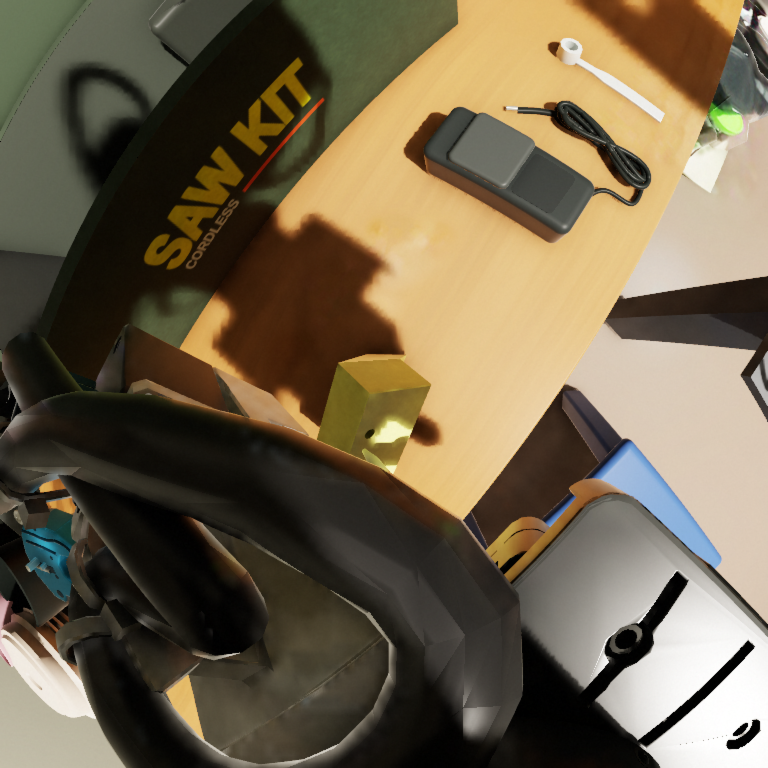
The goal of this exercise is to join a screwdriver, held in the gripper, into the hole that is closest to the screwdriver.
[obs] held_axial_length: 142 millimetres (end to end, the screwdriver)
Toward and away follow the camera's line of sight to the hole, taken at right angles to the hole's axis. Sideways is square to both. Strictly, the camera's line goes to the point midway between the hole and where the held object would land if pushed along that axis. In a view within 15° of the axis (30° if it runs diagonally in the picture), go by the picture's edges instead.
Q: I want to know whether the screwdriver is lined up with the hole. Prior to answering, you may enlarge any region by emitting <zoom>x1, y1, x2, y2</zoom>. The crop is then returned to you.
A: <zoom>320, 410, 420, 510</zoom>
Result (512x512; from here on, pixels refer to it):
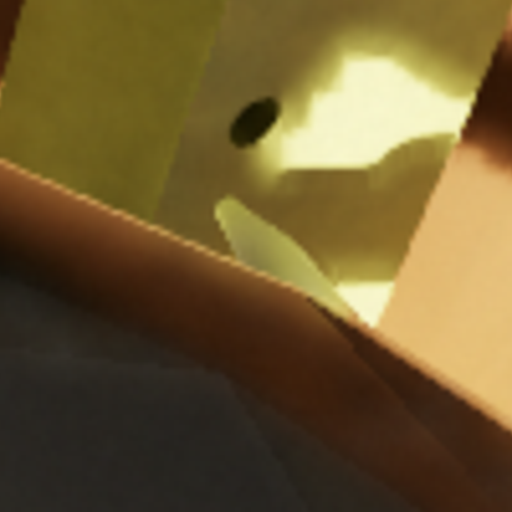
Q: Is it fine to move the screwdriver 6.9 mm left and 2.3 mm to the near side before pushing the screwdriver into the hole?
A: No. That move goes the wrong way. Move the screwdriver 6.9 mm right and 2.3 mm to the near side. Then guide it straight in.
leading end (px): (223, 205)
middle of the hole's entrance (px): (254, 123)
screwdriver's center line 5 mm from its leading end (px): (255, 242)
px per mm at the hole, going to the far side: 6.2
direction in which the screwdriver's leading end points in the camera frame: [-0.58, -0.54, 0.61]
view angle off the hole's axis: 57°
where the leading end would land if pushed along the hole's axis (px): (206, 186)
